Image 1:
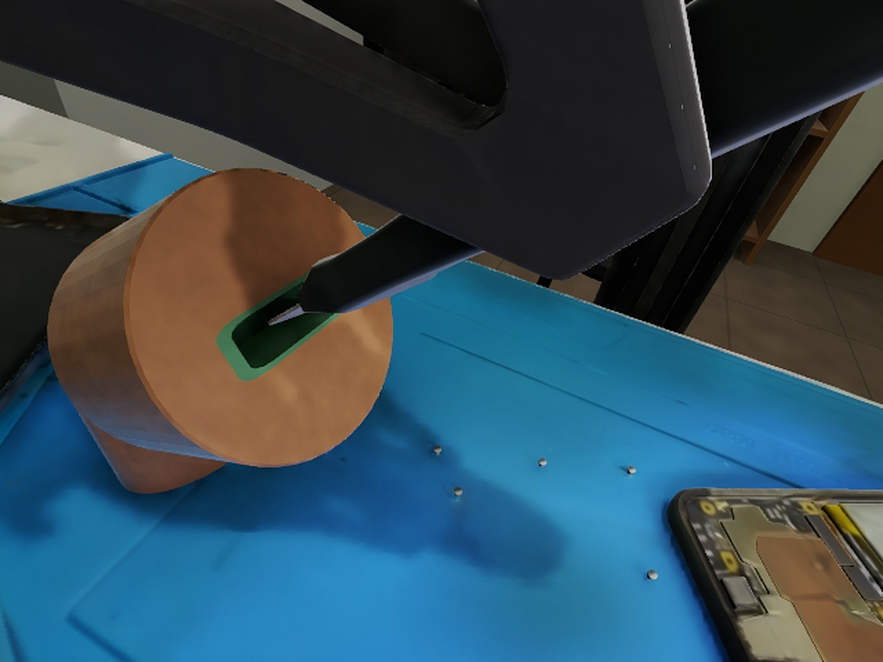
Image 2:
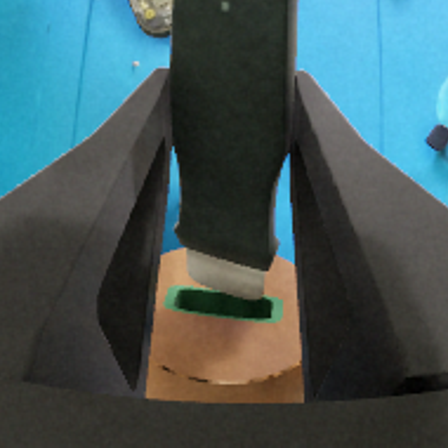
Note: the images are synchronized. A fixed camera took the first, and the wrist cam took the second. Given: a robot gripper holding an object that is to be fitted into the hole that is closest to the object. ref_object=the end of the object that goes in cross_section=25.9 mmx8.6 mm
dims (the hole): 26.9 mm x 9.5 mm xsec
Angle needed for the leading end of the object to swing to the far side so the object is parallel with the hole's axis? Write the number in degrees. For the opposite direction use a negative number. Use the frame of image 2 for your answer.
-11

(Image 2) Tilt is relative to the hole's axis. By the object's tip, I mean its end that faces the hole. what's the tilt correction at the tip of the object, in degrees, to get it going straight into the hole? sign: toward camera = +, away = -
+11°

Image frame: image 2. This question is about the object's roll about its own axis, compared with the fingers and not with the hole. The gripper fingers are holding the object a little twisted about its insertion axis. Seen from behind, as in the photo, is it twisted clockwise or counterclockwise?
Clockwise

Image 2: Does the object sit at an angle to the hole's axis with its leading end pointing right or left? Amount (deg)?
0°

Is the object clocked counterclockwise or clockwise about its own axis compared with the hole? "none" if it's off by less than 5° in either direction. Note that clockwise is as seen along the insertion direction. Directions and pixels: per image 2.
Clockwise
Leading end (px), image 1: (308, 310)
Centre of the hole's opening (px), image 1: (294, 315)
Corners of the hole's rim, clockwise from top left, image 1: (226, 330), (327, 265), (346, 304), (255, 374)
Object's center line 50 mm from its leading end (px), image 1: (522, 194)
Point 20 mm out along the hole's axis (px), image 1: (363, 302)
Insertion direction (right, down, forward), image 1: [-0.80, 0.09, 0.60]
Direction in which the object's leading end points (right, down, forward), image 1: [-0.70, 0.24, 0.67]
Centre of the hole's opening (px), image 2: (223, 304)
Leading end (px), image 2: (224, 292)
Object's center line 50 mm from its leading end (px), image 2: (229, 152)
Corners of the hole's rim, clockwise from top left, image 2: (179, 286), (273, 298), (271, 321), (172, 308)
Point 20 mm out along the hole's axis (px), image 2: (226, 249)
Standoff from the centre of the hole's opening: 5 mm
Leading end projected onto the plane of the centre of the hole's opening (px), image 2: (223, 305)
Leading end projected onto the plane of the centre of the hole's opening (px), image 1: (292, 313)

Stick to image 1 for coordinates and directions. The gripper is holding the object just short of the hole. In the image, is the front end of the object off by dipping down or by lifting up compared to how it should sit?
down

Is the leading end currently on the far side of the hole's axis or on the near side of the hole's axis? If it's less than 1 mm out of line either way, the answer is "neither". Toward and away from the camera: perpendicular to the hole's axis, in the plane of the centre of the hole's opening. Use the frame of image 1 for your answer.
neither
